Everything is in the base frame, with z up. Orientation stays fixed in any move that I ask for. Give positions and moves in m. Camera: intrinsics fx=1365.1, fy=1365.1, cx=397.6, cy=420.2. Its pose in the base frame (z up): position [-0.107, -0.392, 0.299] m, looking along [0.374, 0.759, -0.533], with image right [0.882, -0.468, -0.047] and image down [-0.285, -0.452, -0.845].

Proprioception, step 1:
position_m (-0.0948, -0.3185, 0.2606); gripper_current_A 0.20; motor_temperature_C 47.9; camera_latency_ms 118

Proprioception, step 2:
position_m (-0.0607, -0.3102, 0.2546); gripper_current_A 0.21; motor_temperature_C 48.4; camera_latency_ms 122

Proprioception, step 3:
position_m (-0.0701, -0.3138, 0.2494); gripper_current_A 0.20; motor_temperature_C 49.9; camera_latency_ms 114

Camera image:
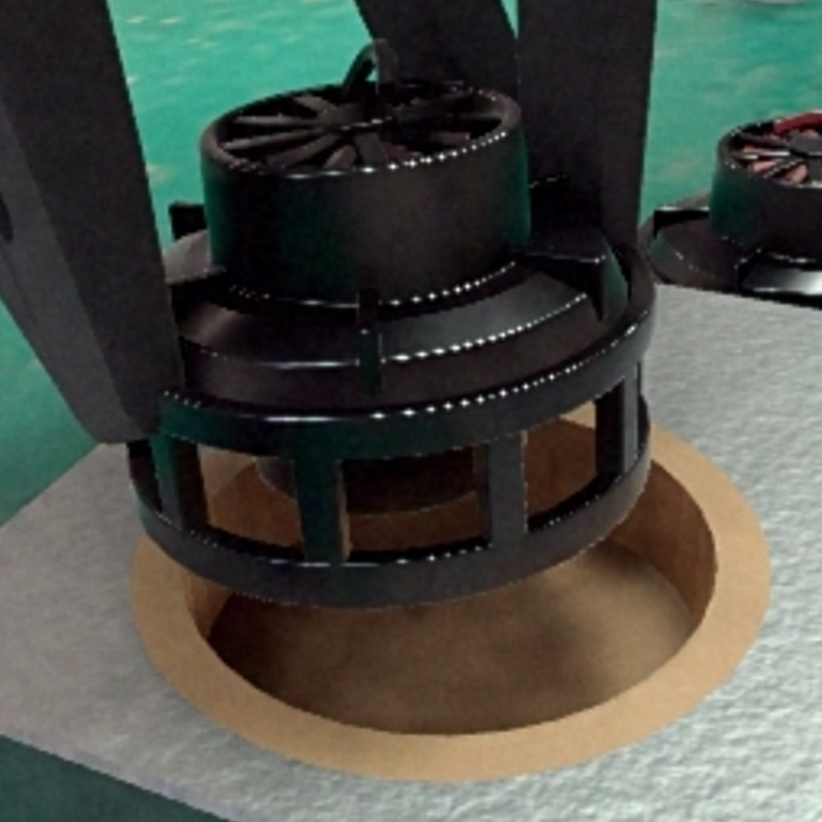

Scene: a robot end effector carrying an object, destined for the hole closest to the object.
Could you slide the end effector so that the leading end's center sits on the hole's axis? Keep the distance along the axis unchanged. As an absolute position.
(-0.0688, -0.3198, 0.2494)

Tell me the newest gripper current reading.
0.20 A
